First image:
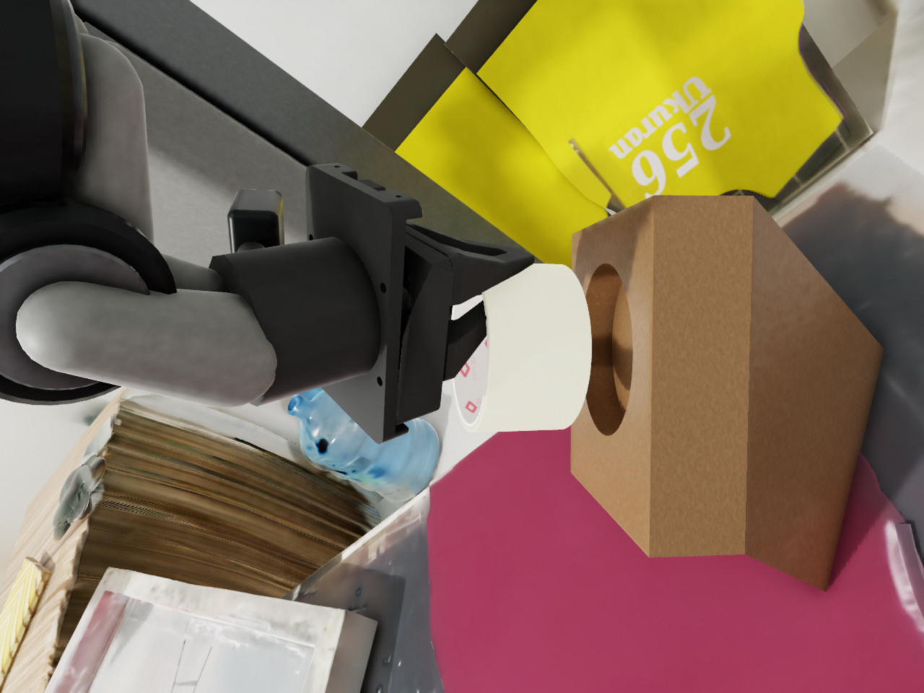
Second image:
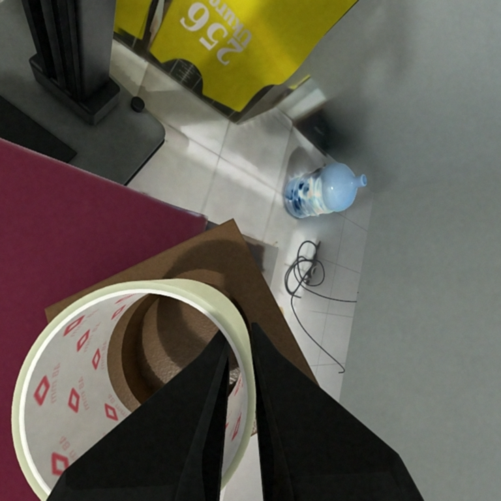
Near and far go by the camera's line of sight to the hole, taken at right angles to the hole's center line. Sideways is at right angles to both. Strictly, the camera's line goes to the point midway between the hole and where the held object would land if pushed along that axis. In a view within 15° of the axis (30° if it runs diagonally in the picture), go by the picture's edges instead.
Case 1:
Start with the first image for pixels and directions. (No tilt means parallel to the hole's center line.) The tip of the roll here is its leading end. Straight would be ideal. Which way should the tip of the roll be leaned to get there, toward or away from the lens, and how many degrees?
Toward the lens, 9°

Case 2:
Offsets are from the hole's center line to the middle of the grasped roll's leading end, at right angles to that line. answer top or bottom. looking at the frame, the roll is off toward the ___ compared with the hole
top

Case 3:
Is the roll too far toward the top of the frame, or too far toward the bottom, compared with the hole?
Too far toward the top

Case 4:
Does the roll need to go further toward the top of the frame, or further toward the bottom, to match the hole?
Further toward the bottom

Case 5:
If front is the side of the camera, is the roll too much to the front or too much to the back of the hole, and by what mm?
Too much to the front, 1.3 mm.
